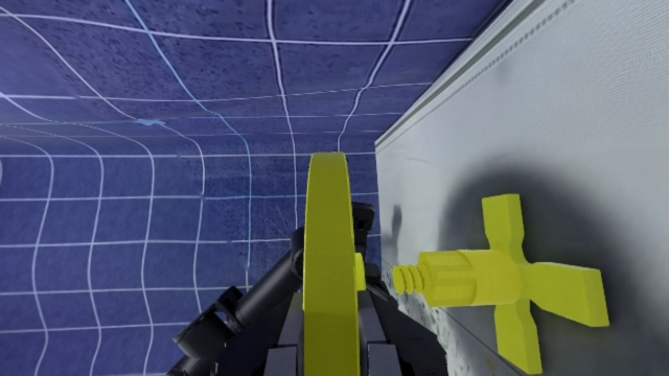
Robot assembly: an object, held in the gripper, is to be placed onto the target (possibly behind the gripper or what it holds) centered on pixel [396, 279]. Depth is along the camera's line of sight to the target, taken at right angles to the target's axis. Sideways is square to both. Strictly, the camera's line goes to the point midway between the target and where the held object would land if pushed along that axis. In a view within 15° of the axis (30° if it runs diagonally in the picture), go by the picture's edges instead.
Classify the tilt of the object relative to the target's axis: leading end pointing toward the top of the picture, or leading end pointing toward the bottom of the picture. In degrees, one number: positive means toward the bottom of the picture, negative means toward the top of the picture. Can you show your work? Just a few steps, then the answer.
Leading end at x=361, y=280
30 mm back along its center line: x=322, y=281
If it were straight, that would be at x=322, y=282
The difference has a component of 0.5 px toward the top of the picture
At about 1.42 px/mm, that's 0.5 / 1.42 = 0.4 mm
Its rear end leans asin(0.4 / 30) = 1° that way, so its leading end points toward the bottom of the picture
Final answer: +1
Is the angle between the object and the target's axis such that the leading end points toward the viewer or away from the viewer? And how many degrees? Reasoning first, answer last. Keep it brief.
If it were straight, the object would be seen about 80° from end-on
It's seen about 84° from end-on
Its rear end leans 84 - 80 = 4° away from the viewer, so its leading end points toward the viewer
Final answer: toward, 4°
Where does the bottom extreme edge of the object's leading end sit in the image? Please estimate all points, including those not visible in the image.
x=363, y=311
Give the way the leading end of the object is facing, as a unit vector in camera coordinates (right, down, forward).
[1.00, -0.02, 0.02]
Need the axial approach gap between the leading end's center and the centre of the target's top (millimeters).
27.4 mm
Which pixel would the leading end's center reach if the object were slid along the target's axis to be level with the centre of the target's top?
x=397, y=279
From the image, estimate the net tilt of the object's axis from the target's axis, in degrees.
4°
